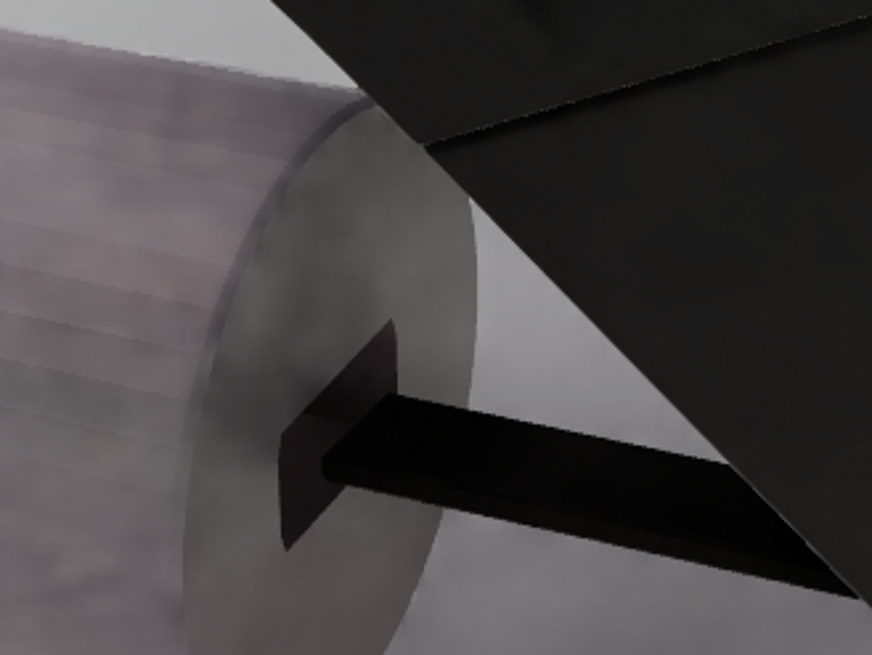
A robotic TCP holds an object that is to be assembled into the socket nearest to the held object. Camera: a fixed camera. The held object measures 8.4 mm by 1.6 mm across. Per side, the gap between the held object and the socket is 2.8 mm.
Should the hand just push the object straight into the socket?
Not yet. Twist the object 5° anticlockwise, as seen from its rear end. Then push it straight in.
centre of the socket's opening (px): (339, 433)
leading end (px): (352, 435)
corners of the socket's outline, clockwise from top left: (396, 313), (398, 429), (281, 557), (276, 438)
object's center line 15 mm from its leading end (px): (625, 494)
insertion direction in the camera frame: [-0.86, -0.21, 0.47]

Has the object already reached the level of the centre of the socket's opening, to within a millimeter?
yes
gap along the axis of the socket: 0.8 mm
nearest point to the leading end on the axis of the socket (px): (353, 436)
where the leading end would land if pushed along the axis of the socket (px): (339, 432)
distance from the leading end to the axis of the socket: 0.2 mm
